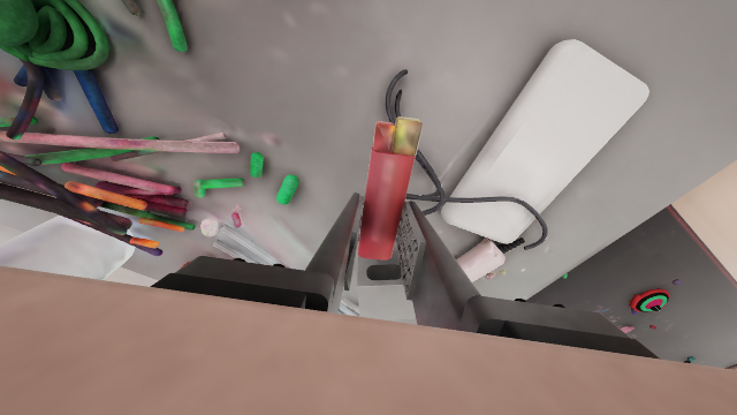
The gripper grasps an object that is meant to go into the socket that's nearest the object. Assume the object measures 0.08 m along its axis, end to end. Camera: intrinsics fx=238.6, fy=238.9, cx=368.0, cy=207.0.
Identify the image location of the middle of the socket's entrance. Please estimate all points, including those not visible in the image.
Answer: [384, 272]
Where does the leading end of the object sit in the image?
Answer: [374, 254]
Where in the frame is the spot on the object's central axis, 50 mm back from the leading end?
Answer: [388, 179]
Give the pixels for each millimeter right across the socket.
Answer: 1.5
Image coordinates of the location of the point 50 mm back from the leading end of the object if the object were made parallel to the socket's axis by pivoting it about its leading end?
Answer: [372, 179]
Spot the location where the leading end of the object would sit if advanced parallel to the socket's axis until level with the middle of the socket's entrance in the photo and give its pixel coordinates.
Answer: [374, 273]
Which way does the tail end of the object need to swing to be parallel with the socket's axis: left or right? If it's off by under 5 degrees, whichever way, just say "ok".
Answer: left
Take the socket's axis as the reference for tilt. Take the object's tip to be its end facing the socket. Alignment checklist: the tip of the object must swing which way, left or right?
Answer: right
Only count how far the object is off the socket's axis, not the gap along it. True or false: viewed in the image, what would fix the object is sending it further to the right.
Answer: True
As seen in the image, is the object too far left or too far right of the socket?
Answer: Too far left
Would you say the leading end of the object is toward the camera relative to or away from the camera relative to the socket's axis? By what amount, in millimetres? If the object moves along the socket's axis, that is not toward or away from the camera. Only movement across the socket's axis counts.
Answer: toward, 1.5 mm
